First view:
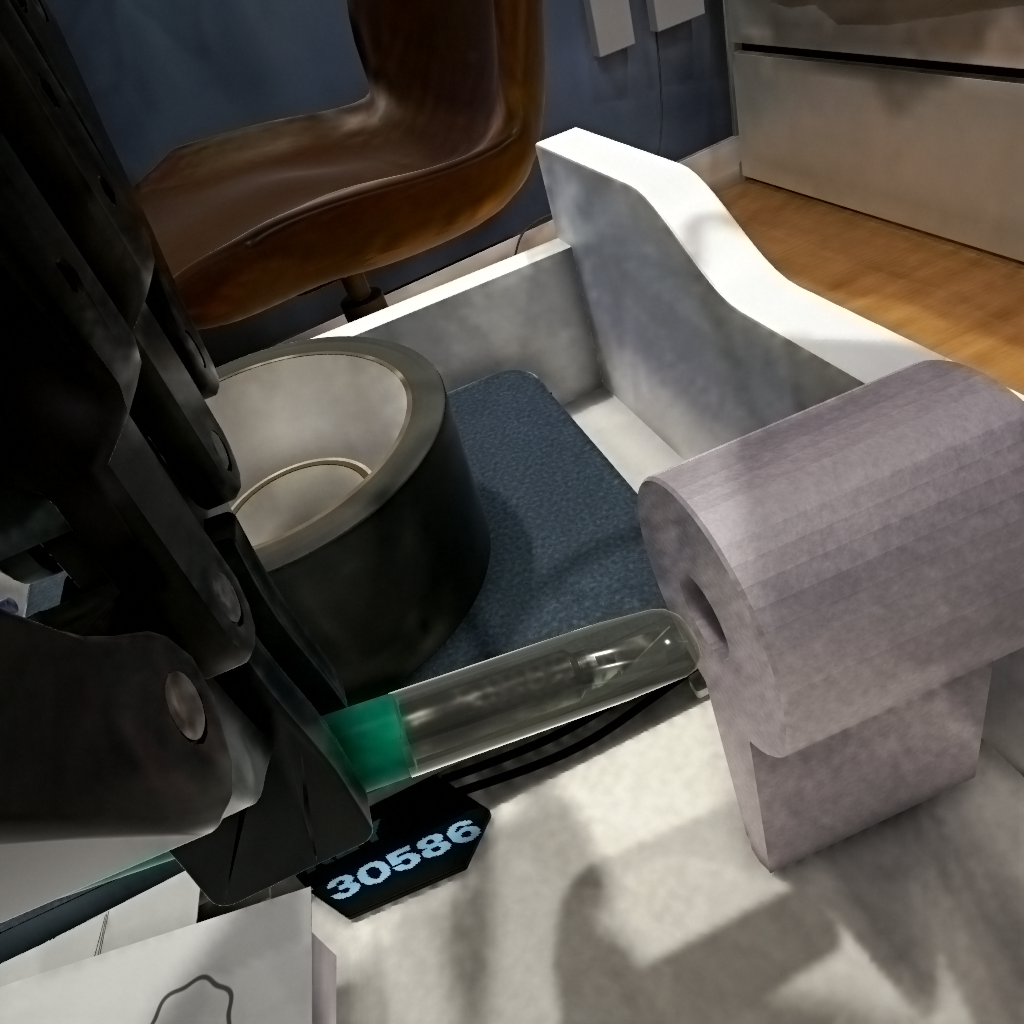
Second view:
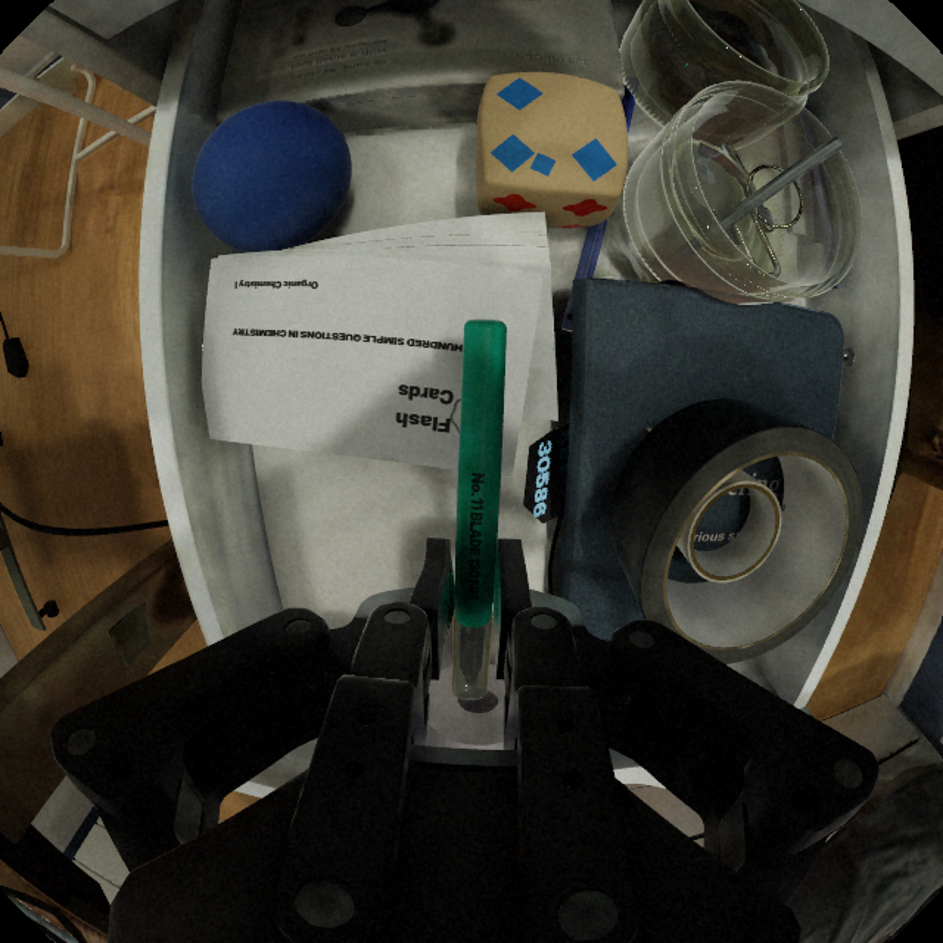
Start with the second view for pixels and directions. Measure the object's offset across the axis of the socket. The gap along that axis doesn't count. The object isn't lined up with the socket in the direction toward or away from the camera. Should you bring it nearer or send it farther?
Farther
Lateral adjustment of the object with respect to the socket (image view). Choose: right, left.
Right
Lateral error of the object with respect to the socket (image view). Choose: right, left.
Left
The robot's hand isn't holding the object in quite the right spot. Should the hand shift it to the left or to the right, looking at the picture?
It should shift it to the right.
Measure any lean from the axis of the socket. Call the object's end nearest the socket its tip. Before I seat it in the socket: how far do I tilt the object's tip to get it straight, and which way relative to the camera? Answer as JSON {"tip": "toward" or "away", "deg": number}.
{"tip": "toward", "deg": 8}
